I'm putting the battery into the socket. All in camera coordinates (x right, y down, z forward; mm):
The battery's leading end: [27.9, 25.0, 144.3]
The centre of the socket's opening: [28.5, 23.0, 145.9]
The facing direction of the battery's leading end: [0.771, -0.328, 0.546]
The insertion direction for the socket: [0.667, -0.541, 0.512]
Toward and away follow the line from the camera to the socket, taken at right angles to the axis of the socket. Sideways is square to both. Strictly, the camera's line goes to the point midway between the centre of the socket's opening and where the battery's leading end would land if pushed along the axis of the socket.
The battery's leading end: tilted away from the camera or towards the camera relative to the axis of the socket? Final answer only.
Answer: Away

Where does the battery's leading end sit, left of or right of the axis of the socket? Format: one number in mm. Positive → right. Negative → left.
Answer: 1.3

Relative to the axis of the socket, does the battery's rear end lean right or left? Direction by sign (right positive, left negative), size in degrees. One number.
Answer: -12
